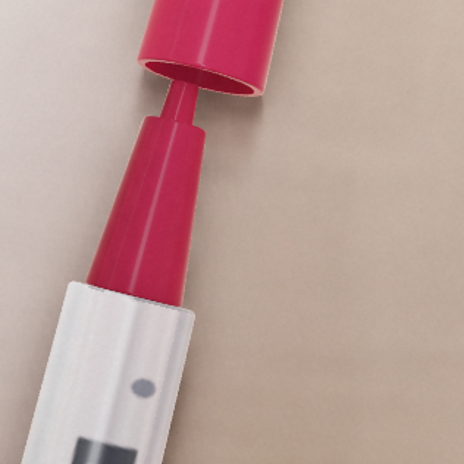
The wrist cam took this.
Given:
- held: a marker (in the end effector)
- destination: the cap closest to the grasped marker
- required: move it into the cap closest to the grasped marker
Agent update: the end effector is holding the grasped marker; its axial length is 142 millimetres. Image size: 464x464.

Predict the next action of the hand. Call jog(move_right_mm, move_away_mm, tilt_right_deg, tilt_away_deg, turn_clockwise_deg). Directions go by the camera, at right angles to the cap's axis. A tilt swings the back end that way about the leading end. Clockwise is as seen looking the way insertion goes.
jog(1.6, 2.0, -1, 0, 0)
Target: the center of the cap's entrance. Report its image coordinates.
(199, 78)
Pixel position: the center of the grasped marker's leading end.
(185, 83)
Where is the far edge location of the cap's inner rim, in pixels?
(197, 86)
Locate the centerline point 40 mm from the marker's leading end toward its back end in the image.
(100, 426)
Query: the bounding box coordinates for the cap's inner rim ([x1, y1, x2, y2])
[144, 61, 254, 94]
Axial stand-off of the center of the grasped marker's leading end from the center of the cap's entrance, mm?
1.4 mm
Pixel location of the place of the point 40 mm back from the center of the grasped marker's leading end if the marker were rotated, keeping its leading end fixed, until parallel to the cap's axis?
(97, 426)
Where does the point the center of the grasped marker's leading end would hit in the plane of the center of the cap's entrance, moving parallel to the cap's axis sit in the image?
(188, 72)
